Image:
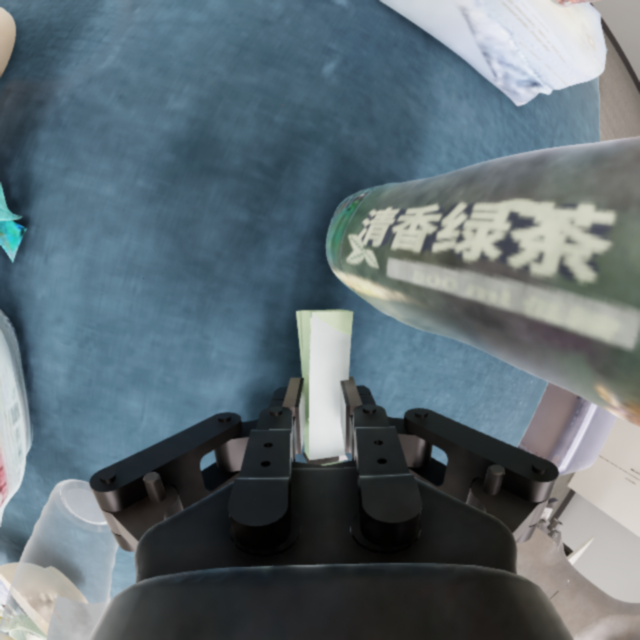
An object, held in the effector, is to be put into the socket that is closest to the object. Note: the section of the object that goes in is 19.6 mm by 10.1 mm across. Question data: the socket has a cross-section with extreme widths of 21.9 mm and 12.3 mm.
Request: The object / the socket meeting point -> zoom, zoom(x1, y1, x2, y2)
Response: zoom(200, 300, 420, 520)
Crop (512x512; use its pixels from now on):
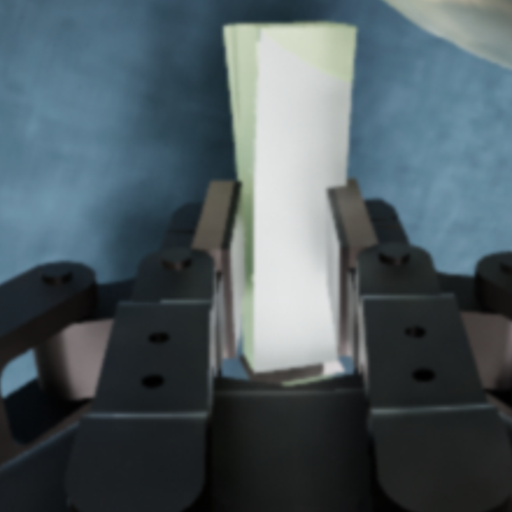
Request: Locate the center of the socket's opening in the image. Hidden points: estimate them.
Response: (290, 363)
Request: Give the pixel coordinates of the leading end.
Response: (290, 358)
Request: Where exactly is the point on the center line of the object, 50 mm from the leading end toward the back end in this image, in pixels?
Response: (293, 146)
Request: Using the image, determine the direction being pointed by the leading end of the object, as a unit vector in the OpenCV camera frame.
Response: [-0.01, 0.99, 0.12]
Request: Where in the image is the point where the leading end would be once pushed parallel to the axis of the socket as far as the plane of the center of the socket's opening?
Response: (289, 370)
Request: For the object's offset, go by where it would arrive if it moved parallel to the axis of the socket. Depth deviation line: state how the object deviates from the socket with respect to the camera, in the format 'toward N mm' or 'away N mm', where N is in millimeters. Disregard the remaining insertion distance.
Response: toward 2.3 mm
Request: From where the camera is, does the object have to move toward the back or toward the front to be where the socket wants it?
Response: back
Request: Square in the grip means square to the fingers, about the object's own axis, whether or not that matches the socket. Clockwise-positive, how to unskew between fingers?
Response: +14.9°
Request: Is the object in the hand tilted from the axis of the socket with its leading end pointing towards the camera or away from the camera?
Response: Towards
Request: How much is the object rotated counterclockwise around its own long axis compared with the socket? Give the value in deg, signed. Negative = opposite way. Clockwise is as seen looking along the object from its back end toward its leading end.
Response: -2.2
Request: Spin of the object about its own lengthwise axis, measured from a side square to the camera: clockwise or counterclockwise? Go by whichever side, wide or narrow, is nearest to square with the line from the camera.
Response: Counterclockwise
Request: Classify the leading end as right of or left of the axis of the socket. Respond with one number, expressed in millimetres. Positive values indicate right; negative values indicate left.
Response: -0.2
